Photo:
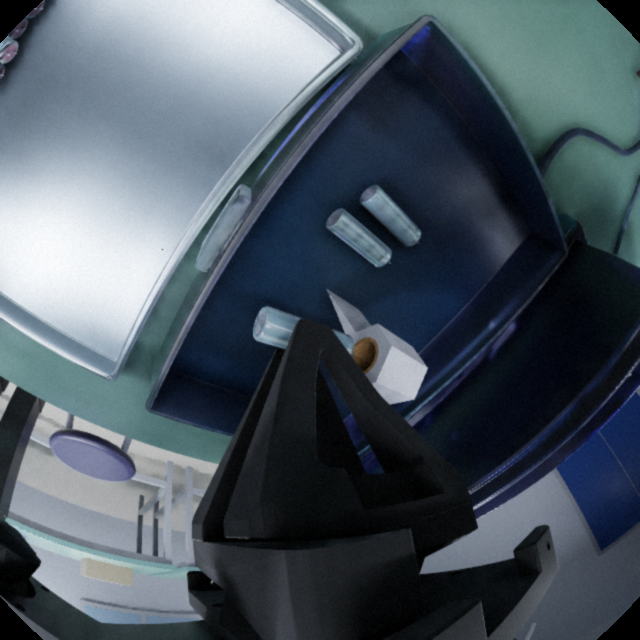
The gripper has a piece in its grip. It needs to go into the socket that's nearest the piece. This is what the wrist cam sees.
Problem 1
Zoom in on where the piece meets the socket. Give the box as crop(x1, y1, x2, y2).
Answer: crop(220, 260, 400, 440)
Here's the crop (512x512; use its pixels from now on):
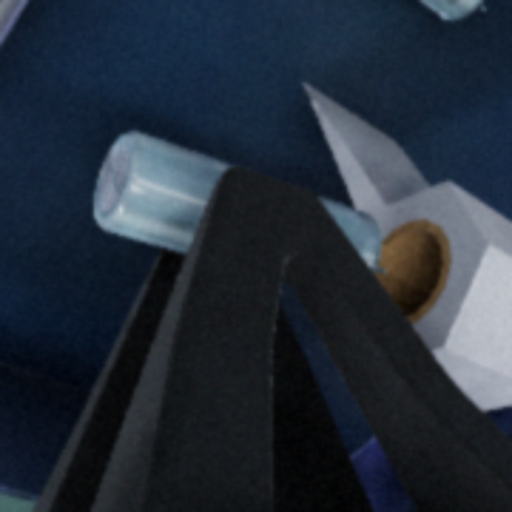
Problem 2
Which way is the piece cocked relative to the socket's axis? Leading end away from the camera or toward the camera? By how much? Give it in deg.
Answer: Toward, 3°
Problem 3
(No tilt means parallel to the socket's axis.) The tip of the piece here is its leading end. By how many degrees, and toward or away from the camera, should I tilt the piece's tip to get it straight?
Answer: 3 degrees, away from the camera.
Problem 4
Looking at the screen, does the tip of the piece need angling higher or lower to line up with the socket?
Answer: Lower
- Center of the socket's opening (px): [405, 273]
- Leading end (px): [377, 262]
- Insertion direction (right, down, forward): [0.74, 0.42, 0.53]
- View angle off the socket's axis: 48°
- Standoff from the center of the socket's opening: 4.5 mm
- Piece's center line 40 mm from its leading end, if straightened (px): [167, 152]
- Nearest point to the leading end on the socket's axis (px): [386, 263]
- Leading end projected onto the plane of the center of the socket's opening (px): [396, 272]
